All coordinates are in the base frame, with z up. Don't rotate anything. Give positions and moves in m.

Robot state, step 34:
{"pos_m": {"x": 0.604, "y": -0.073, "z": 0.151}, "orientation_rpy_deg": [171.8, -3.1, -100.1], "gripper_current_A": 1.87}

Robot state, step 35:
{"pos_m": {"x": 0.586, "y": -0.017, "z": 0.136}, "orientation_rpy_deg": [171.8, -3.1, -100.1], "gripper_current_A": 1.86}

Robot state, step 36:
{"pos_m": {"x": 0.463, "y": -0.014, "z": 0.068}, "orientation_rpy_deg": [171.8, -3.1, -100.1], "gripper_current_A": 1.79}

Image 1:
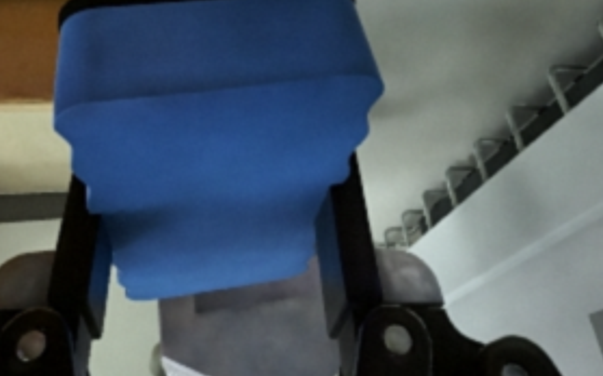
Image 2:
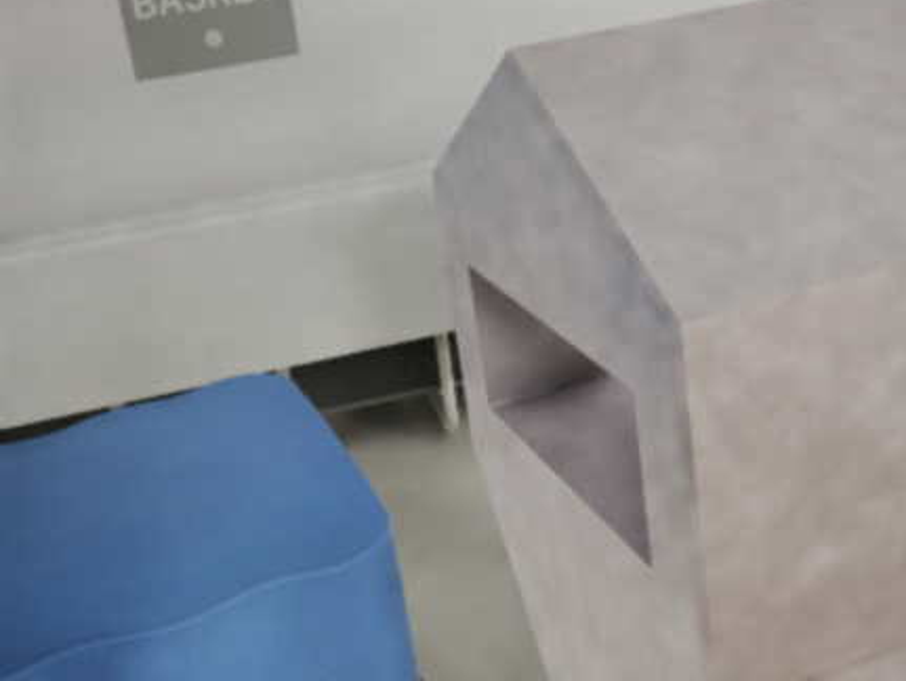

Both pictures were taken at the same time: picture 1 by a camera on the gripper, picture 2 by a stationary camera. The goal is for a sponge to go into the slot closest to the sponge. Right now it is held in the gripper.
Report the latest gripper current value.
1.79 A
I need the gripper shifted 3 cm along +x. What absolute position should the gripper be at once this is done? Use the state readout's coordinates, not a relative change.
{"x": 0.493, "y": -0.014, "z": 0.068}
